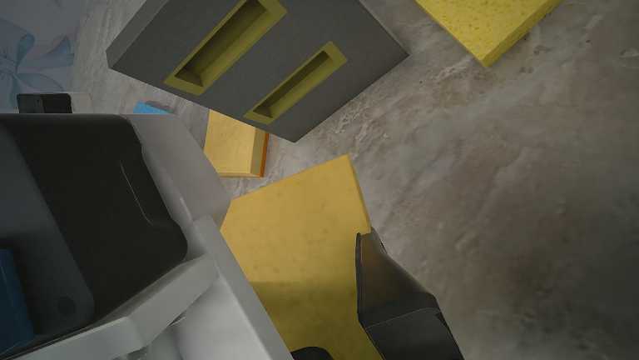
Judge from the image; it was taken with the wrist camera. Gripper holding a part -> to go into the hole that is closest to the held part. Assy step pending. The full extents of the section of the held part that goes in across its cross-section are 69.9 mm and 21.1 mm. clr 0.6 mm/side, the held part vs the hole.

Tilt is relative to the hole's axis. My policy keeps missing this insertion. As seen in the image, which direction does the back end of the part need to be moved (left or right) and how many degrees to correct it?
Right, 6 degrees
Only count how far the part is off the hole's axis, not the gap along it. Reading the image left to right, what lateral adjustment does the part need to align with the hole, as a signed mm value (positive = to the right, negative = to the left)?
-7.4 mm
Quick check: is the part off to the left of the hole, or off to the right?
It's off to the right.
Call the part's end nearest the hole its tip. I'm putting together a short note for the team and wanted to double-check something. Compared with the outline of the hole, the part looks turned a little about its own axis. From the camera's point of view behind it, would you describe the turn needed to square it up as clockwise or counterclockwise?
Counterclockwise
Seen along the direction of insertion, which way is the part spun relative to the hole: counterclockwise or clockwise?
It's spun clockwise.
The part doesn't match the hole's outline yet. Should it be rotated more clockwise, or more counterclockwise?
It should be rotated more counterclockwise.
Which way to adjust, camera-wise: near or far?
Far.
